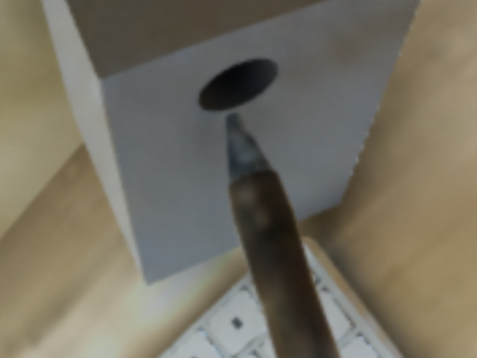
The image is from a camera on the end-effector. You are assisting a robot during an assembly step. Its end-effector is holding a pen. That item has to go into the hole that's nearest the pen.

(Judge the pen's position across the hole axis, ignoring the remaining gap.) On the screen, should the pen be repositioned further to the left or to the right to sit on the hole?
It should be repositioned further to the right.
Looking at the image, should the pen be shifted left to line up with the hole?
No
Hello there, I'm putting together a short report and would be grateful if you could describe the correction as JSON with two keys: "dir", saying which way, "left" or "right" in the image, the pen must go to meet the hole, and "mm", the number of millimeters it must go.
{"dir": "right", "mm": 3.3}
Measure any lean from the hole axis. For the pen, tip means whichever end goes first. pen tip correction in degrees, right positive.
-8.3
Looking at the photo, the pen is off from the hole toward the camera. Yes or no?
No
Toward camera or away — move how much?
5.0 mm toward the camera.
